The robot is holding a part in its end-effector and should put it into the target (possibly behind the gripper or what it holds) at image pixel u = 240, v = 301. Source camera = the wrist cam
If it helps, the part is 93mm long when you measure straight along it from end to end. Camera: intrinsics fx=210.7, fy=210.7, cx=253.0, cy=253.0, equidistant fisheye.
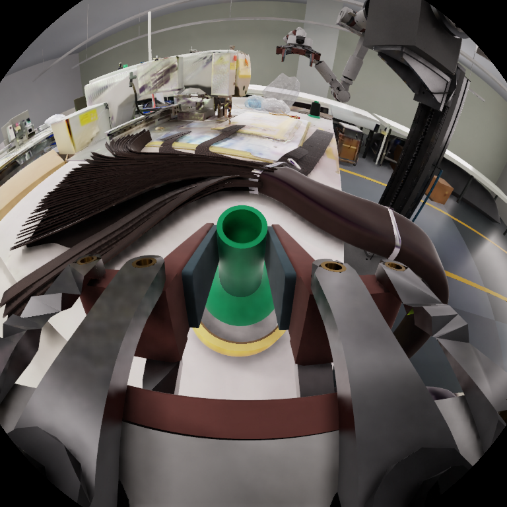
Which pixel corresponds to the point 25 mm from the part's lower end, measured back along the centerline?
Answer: (240, 276)
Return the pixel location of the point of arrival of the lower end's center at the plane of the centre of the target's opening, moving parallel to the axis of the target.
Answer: (240, 294)
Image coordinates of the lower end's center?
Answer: (240, 285)
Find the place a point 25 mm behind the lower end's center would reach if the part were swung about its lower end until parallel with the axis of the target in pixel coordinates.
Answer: (241, 267)
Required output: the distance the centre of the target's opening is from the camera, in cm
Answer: 19.0 cm
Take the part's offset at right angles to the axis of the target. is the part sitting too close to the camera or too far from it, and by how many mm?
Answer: too far from the camera, 6 mm
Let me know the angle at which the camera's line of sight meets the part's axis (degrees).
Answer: 15
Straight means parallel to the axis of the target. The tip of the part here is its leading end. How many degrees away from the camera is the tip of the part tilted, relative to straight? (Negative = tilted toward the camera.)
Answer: 17°
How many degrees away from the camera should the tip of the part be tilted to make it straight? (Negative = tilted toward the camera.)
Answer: -17°
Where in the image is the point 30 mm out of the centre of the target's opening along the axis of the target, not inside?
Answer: (241, 282)
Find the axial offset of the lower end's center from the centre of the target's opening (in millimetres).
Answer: 16
